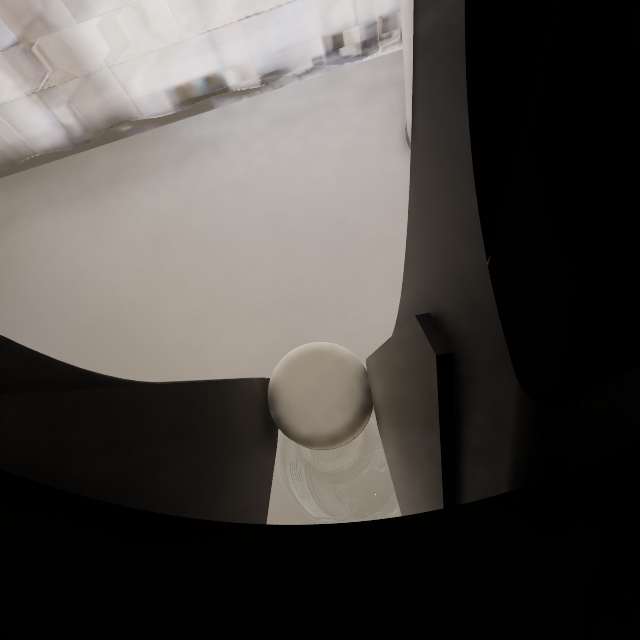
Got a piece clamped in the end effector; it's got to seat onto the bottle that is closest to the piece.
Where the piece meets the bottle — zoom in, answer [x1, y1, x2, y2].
[250, 290, 470, 510]
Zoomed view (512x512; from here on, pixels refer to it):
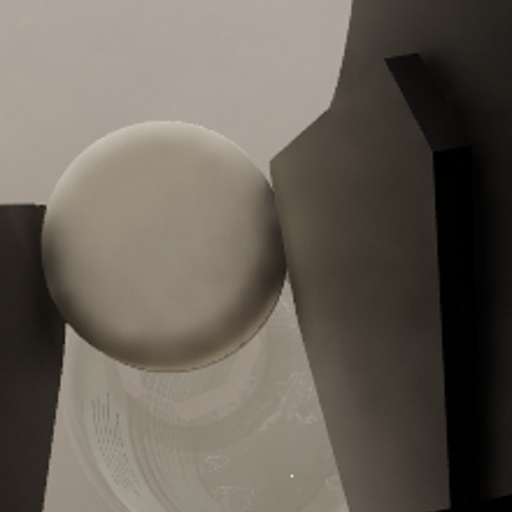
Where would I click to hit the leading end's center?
[171, 251]
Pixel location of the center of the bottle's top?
[180, 334]
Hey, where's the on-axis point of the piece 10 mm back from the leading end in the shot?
[159, 238]
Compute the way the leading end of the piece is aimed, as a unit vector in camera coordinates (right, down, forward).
[0.13, 0.32, 0.94]
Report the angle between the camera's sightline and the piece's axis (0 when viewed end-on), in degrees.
11°
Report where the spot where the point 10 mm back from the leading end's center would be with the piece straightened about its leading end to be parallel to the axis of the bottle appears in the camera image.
[154, 230]
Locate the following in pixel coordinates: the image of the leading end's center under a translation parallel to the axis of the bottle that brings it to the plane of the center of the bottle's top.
[214, 306]
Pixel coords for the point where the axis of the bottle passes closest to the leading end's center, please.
[127, 286]
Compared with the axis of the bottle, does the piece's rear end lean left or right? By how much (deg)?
Right, 4°
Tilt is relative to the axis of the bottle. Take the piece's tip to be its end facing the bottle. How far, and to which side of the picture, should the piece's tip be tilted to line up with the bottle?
4° to the right
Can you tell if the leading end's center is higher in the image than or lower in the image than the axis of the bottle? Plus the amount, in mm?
Higher, 4 mm
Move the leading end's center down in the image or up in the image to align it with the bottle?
Down
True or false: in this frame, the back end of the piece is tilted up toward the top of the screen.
False
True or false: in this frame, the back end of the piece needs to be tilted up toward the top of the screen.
True
